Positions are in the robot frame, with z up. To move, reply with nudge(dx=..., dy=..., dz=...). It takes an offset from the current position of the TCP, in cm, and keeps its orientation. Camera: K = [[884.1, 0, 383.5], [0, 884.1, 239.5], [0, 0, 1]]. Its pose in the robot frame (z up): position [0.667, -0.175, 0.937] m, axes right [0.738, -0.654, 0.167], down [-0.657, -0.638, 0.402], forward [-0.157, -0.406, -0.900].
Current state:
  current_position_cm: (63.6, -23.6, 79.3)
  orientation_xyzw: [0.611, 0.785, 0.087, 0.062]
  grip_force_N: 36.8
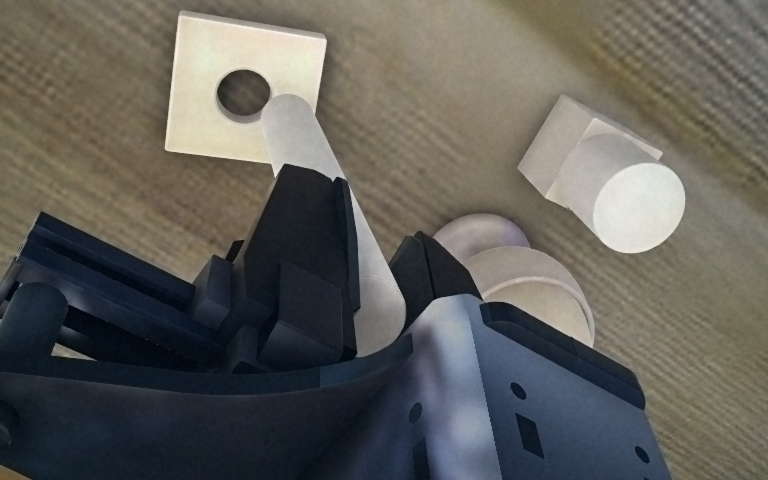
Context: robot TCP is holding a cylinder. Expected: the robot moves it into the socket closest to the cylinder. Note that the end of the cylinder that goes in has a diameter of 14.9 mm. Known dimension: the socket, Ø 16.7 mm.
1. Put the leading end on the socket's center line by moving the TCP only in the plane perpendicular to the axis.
nudge(dx=-1.0, dy=0.6, dz=0.0)

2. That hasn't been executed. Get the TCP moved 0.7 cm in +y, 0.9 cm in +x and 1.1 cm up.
nudge(dx=0.9, dy=0.7, dz=1.1)
